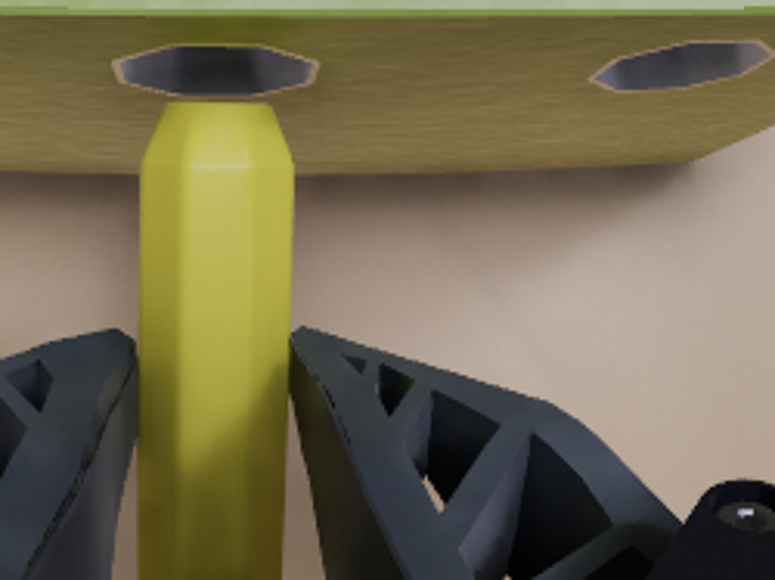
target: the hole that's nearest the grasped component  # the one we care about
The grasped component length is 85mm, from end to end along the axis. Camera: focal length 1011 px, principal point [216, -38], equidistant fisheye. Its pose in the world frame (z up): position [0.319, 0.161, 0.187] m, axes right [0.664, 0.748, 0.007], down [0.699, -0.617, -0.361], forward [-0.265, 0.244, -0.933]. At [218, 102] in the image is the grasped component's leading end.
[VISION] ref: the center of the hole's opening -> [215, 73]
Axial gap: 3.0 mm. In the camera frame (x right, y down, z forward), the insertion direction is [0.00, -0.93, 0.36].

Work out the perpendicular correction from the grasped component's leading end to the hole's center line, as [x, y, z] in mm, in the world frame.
[-0.2, -0.2, 2.1]
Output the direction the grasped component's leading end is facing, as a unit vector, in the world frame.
[-0.72, 0.66, 0.21]
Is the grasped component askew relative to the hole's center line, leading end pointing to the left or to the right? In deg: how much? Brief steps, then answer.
Leading end at [218, 102]
50 mm back along its center line: [210, 512]
If it were straight, that would be at [216, 537]
The difference has a component of 6.9 px to the left
At about 8.74 px/mm, that's 6.9 / 8.74 = 0.8 mm
Its tail end leans asin(0.8 / 50) = 1° that way, so its leading end points to the right
Answer: 1° right
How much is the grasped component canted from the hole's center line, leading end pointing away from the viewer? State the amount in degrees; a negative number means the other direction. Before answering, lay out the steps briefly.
If it were straight, the grasped component would be seen about 77° from end-on
It's seen about 89° from end-on
Its tail end leans 89 - 77 = 12° away from the viewer, so its leading end points toward the viewer
Answer: -12
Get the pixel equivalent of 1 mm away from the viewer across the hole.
2.2
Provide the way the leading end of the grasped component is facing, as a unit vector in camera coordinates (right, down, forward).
[0.02, -0.99, 0.16]
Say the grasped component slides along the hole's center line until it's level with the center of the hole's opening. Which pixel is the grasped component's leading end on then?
[218, 77]
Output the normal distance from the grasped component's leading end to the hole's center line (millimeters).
2.1
